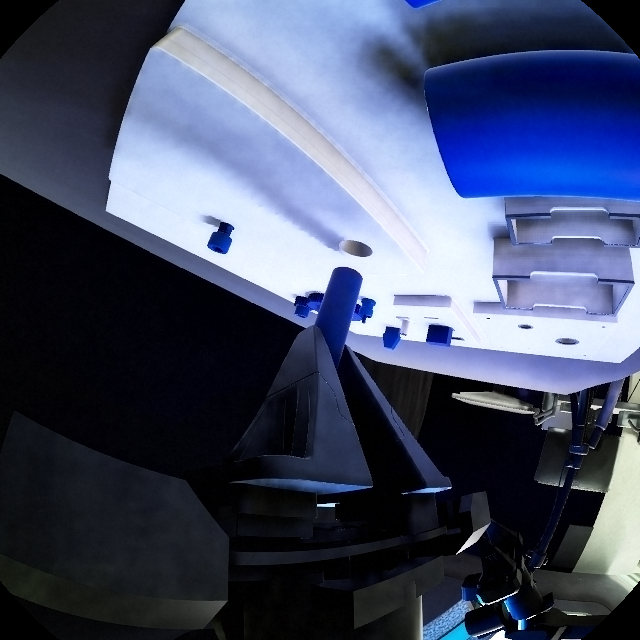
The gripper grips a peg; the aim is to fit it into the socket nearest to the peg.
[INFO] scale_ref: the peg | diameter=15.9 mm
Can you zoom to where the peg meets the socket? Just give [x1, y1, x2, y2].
[280, 190, 460, 370]
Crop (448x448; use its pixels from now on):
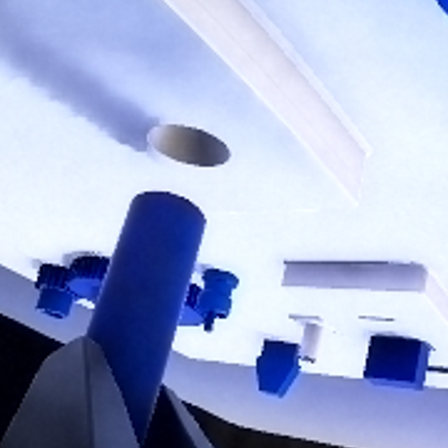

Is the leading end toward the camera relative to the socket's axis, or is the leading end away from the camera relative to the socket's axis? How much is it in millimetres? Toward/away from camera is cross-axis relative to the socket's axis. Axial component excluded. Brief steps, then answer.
Leading end at (168, 212), socket at (188, 147)
Gap along the axis ≈ 12.6 mm
Pushed straight in, it lands at (183, 157)
Its miss has a component of 11.7 px away from the camera
Scale that way ≈ 2.1 px/mm
Offset = 11.7 / 2.1 = 5.6 mm
Final answer: Away, 5.6 mm

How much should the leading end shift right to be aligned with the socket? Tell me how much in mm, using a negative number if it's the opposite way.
0.5

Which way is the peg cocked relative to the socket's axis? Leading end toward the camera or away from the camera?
Away
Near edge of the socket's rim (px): (193, 128)
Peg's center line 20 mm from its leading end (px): (141, 299)
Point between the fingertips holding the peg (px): (118, 372)
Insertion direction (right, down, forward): [0.27, -0.95, 0.18]
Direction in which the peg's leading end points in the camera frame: [0.29, -0.89, 0.36]
